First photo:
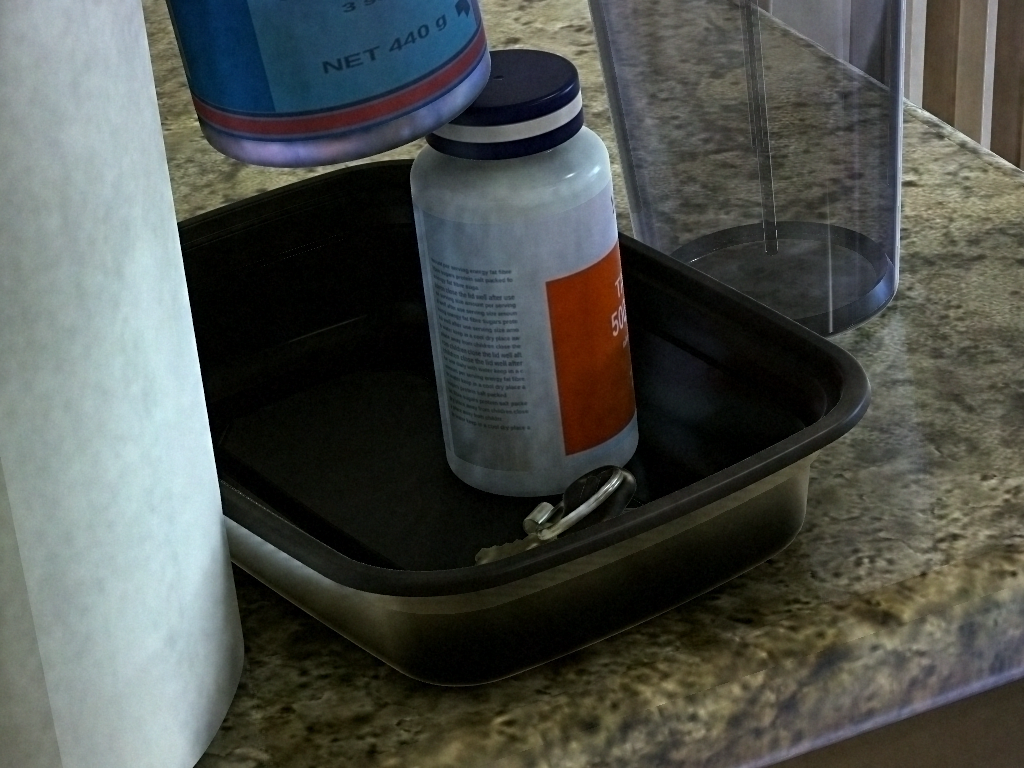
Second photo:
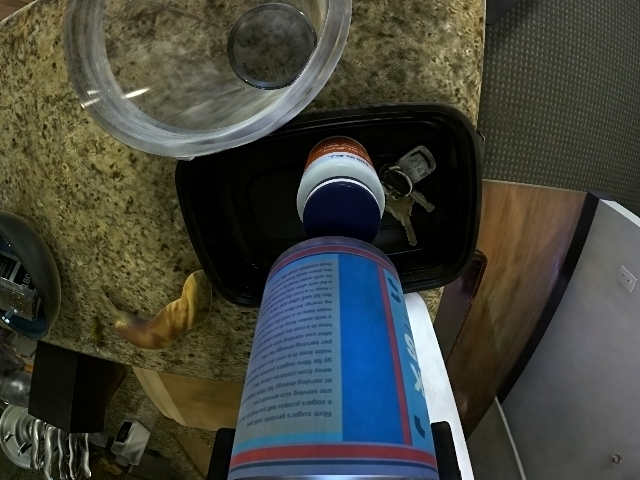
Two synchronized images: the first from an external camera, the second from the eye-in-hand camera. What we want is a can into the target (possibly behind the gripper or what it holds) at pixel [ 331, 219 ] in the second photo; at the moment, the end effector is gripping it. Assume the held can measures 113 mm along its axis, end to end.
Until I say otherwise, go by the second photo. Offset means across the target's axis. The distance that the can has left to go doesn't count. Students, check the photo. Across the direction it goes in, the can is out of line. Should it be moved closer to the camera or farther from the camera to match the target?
Closer

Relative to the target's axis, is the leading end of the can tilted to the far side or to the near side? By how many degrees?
Near side, 6°

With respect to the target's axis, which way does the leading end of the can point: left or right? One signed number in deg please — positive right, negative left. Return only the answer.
-1
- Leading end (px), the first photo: (347, 99)
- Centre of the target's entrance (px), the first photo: (412, 345)
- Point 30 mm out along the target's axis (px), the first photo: (398, 237)
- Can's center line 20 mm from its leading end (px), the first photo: (329, 25)
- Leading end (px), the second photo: (333, 289)
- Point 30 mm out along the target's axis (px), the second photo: (331, 239)
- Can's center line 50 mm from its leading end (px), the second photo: (333, 366)
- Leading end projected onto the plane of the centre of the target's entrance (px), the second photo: (333, 230)
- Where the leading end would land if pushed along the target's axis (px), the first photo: (383, 356)

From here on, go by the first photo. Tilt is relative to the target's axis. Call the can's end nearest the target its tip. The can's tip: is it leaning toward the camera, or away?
away

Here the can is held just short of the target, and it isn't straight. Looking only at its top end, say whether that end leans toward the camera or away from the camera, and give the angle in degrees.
Toward the camera, 3°
